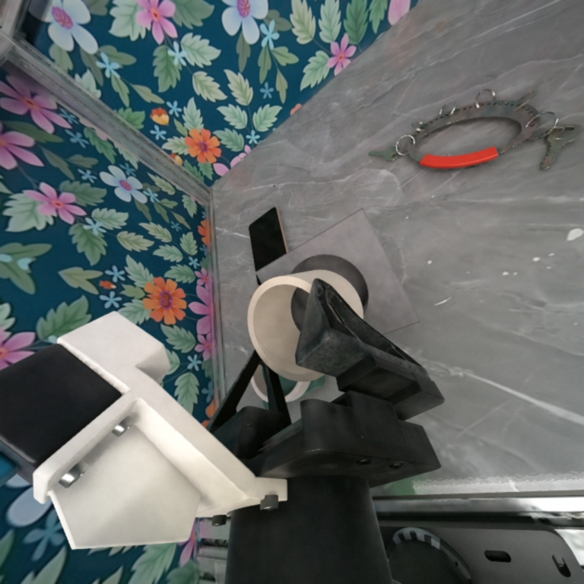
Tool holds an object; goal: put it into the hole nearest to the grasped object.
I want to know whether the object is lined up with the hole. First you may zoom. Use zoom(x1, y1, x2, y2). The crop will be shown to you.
zoom(240, 230, 430, 420)
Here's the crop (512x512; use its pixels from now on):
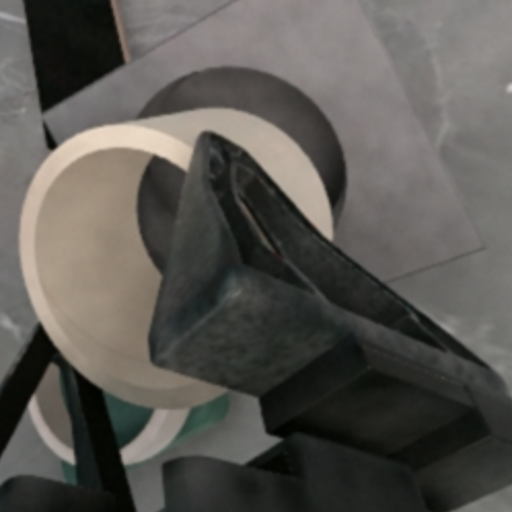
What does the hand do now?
Swing the object's rear end 12.6° to the right and 2.5° toward the bottom of the picture, pivoting on its leading end. Shift the object 12 mm toward the top of the picture. Then push it straight in.
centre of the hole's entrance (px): (227, 179)
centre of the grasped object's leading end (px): (217, 220)
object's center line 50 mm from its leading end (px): (145, 261)
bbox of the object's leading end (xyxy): [123, 108, 331, 327]
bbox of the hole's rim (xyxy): [122, 66, 346, 284]
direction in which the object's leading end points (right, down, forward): [0.52, -0.16, 0.84]
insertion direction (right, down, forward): [0.33, -0.23, 0.92]
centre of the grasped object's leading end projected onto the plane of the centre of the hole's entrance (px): (224, 210)
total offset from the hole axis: 12 mm
